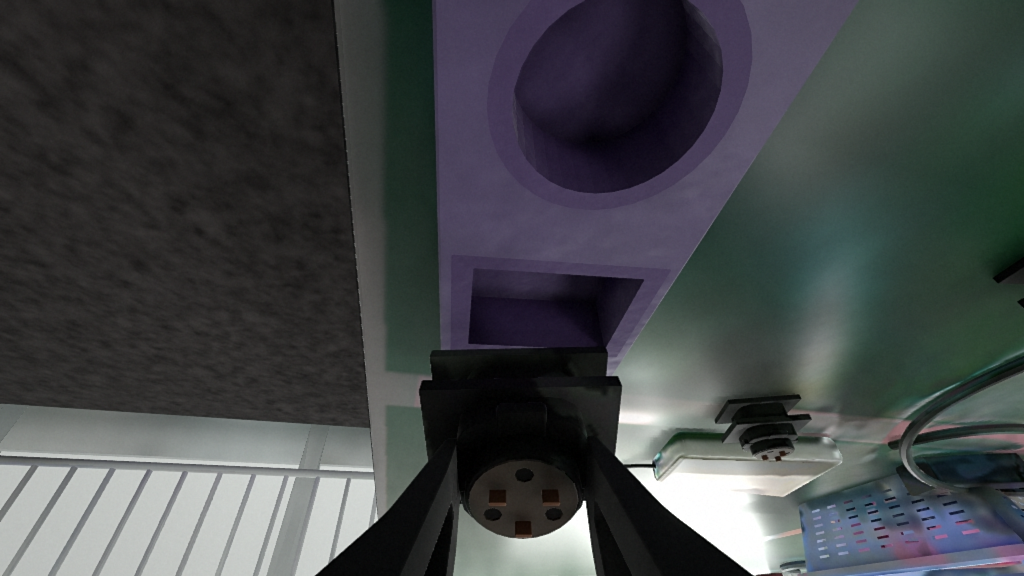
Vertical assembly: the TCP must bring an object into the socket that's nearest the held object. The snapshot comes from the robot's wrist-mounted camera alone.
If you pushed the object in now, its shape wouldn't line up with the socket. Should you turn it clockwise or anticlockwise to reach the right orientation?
Turn it clockwise.

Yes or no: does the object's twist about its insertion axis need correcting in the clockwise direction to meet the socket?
Yes

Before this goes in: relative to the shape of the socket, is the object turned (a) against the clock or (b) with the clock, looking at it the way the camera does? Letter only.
a

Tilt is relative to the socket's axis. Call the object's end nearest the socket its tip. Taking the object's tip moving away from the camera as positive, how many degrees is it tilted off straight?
27.4°

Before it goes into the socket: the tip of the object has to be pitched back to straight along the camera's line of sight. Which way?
Toward the lens

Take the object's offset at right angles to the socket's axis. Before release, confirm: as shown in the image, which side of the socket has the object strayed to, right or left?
Left

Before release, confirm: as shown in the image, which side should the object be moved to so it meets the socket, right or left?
Right

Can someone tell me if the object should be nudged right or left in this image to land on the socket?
It should be nudged right.

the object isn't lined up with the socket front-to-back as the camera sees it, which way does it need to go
forward, toward the camera

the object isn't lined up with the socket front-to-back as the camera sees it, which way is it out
back, away from the camera

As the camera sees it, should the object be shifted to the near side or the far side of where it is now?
the near side
